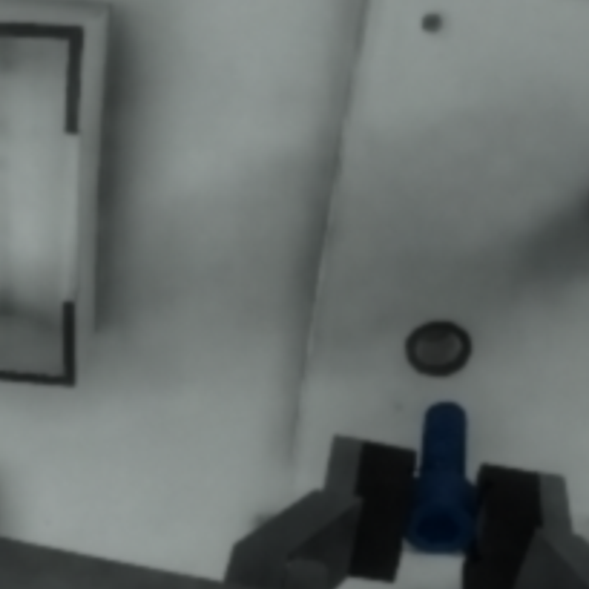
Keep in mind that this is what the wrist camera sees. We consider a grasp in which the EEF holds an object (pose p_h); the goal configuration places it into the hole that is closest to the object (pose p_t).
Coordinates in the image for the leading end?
(445,418)
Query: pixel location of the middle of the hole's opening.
(438,349)
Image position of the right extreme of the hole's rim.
(461,344)
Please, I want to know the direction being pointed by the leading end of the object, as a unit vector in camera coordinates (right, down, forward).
[0.06, -0.69, 0.72]
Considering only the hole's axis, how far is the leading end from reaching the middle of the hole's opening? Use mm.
10 mm
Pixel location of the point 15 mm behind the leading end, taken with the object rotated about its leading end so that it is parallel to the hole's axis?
(456,467)
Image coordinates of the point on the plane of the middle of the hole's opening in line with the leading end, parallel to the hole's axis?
(439,388)
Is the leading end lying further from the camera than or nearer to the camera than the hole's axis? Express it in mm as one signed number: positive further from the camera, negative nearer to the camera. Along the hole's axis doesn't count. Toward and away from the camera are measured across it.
9
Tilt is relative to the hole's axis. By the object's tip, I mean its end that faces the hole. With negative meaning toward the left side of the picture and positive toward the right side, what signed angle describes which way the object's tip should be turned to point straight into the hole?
-10°
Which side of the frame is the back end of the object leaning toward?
Left
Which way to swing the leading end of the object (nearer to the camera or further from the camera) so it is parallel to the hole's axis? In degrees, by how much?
4° further
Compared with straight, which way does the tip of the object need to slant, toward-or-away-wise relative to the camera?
Away from the camera
